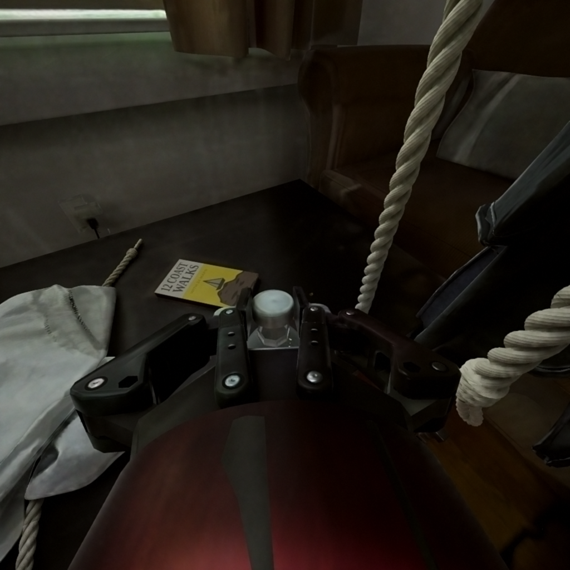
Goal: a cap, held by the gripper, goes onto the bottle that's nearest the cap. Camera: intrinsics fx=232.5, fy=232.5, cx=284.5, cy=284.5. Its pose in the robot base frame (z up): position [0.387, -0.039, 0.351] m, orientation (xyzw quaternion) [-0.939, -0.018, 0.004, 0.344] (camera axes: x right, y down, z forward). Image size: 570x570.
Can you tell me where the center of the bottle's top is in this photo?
(273, 327)
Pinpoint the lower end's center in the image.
(273, 314)
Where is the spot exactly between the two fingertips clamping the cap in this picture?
(272, 299)
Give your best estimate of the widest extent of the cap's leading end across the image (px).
41 px
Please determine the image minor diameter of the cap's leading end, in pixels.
27 px
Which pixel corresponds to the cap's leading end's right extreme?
(293, 312)
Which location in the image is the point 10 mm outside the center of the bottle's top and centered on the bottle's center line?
(272, 320)
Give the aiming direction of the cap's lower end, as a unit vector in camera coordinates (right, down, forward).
[0.01, 0.83, 0.56]
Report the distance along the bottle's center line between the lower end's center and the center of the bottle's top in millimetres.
13 mm
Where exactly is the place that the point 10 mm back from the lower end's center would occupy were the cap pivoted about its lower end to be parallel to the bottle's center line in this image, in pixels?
(272, 306)
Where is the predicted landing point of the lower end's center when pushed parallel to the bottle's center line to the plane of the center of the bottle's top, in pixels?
(273, 323)
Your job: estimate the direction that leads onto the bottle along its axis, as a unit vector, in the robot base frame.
[0.00, 0.00, -1.00]
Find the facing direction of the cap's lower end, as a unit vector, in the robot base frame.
[0.02, -0.27, -0.96]
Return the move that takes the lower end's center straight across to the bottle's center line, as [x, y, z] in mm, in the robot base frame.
[0.0, -3.2, 0.0]
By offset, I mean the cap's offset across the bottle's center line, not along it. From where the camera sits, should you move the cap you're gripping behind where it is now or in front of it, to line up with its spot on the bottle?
In front
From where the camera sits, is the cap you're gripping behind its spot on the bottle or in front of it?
Behind
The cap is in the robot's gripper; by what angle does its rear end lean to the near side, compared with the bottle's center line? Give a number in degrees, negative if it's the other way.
-16
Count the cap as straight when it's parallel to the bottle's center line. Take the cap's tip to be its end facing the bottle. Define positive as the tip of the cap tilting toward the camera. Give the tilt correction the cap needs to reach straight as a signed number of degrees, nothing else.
-16
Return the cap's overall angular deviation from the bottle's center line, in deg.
16°
